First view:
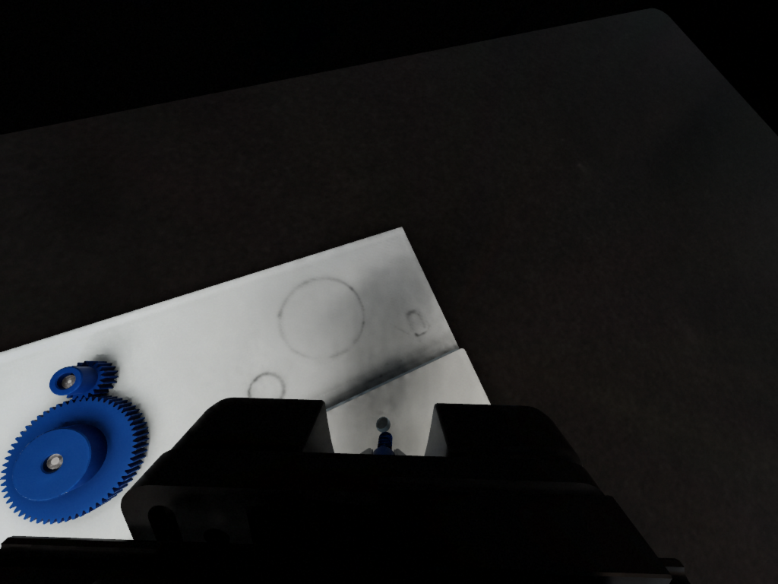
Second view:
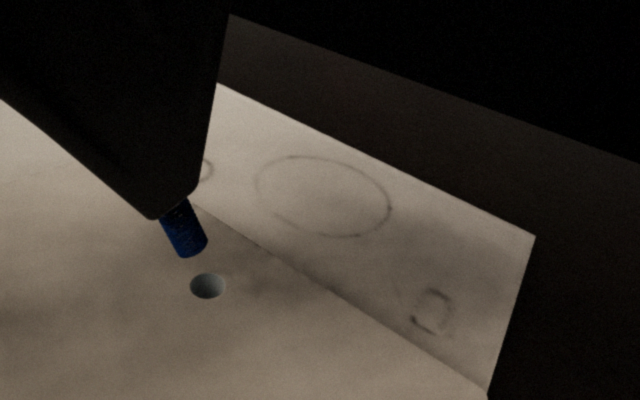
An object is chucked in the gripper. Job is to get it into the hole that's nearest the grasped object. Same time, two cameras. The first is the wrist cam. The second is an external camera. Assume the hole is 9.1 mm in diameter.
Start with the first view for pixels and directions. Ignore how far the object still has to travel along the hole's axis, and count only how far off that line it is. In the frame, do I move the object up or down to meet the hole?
up
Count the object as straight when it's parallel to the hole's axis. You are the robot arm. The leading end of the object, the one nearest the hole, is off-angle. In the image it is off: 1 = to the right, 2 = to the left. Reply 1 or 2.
1
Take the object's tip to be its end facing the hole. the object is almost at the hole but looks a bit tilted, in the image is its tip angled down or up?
its tip is angled up.
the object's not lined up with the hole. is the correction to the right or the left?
to the right
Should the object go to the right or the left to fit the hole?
It should go to the right.
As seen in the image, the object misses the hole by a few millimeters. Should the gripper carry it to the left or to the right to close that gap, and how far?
To the right, 0.7 mm
